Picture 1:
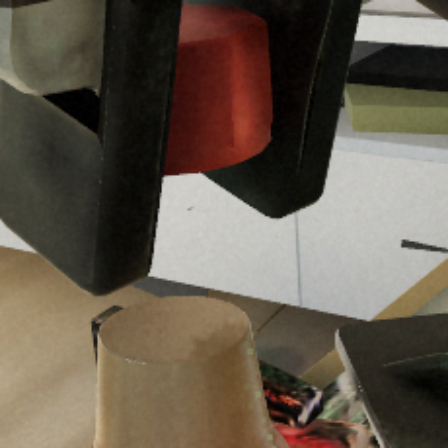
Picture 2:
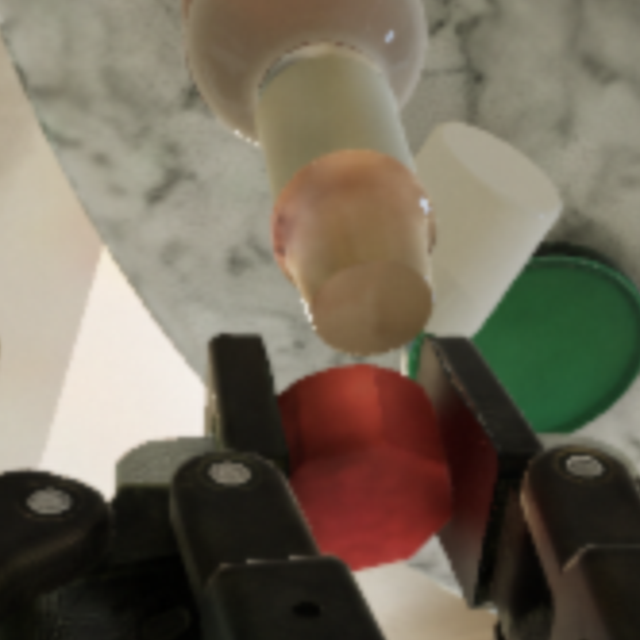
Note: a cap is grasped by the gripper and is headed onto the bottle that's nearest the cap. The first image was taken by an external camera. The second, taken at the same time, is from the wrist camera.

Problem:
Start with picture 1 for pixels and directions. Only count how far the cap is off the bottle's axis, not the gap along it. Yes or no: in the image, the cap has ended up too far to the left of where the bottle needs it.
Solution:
No
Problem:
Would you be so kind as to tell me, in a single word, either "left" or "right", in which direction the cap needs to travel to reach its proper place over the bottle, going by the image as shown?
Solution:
left
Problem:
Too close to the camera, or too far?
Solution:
Too far.
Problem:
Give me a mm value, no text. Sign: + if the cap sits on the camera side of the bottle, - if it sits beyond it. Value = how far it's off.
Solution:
-7.3
